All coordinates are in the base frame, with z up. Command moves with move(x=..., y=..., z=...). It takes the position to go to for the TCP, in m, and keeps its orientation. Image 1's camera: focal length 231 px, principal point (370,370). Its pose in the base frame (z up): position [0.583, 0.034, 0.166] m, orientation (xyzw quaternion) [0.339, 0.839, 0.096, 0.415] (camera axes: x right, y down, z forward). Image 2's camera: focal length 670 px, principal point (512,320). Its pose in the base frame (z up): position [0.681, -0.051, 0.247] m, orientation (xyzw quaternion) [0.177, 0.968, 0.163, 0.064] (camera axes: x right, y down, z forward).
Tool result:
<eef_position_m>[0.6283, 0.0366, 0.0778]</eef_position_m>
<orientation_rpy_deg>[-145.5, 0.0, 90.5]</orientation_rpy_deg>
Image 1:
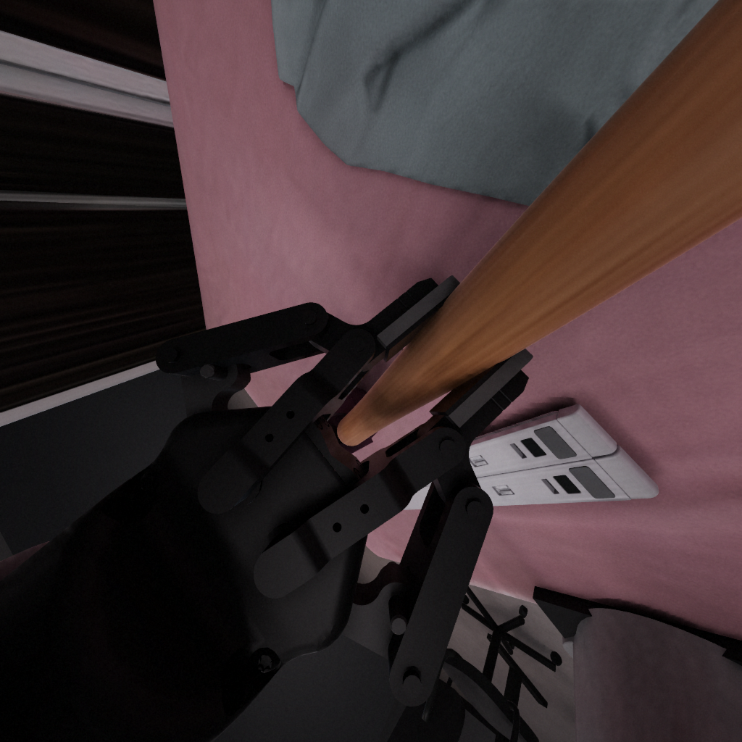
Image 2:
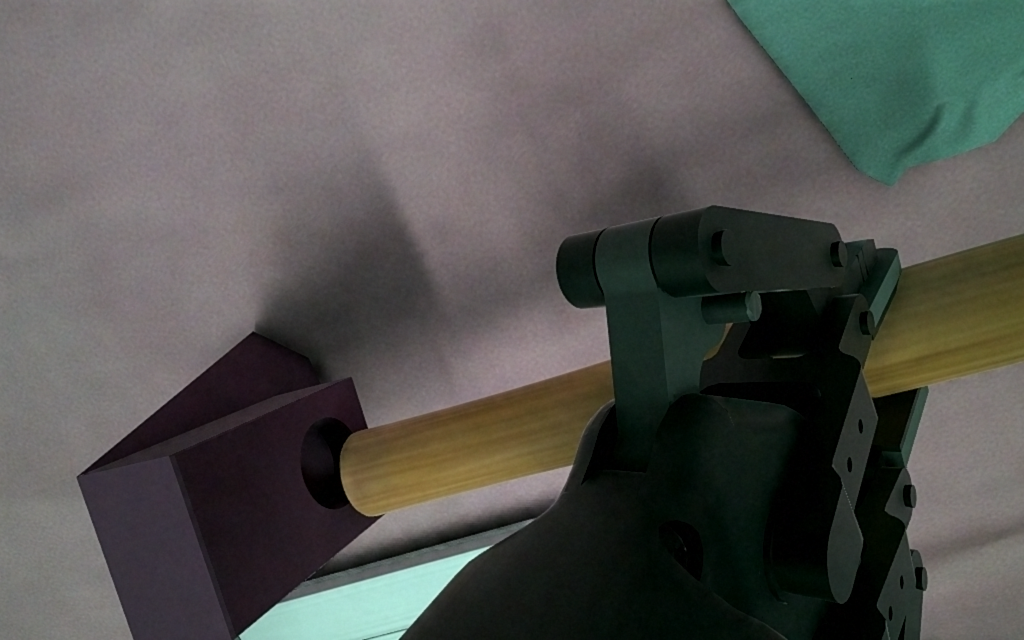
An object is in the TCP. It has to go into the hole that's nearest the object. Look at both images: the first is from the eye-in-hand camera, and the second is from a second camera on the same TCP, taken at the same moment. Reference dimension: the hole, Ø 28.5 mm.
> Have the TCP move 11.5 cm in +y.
move(x=0.6283, y=0.1516, z=0.0778)

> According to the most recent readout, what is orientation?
[-145.5, 0.0, 90.5]

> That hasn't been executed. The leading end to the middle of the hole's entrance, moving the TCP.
move(x=0.6334, y=0.0280, z=0.0810)
